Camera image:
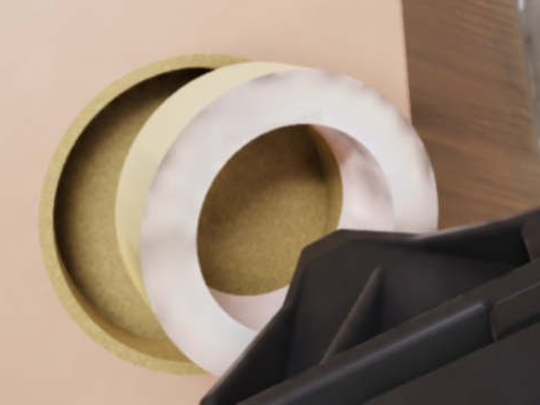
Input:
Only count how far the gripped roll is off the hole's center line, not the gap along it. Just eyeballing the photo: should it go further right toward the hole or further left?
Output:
It should go further left.

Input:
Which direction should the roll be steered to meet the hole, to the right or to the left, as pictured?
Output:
It should be steered to the left.

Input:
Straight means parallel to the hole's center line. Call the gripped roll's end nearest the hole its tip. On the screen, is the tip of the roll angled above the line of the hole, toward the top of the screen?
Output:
Yes

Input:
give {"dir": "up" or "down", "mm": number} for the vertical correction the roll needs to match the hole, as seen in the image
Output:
{"dir": "down", "mm": 3.1}

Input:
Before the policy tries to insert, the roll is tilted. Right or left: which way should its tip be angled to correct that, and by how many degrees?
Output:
Right, 6.5 degrees

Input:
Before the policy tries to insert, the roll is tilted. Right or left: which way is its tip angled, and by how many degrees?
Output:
Left, 6.5 degrees

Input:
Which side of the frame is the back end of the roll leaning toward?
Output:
Right
